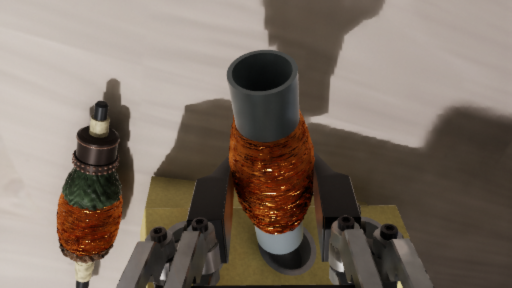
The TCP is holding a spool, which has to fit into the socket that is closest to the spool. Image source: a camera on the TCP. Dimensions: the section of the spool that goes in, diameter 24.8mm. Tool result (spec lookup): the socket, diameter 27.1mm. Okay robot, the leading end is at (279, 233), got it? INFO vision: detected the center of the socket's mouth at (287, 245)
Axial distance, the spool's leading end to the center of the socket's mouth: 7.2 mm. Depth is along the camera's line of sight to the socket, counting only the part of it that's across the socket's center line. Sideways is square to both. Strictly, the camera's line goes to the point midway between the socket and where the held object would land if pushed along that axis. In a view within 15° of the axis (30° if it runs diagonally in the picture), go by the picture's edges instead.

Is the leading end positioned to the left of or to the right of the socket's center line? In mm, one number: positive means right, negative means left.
-7.2

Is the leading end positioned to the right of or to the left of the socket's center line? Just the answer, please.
left

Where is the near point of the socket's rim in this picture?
(274, 263)

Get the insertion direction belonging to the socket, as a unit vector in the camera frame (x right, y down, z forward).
[-0.28, 0.61, 0.74]

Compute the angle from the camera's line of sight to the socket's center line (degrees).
33°

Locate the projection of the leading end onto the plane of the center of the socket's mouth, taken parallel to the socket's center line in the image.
(275, 239)
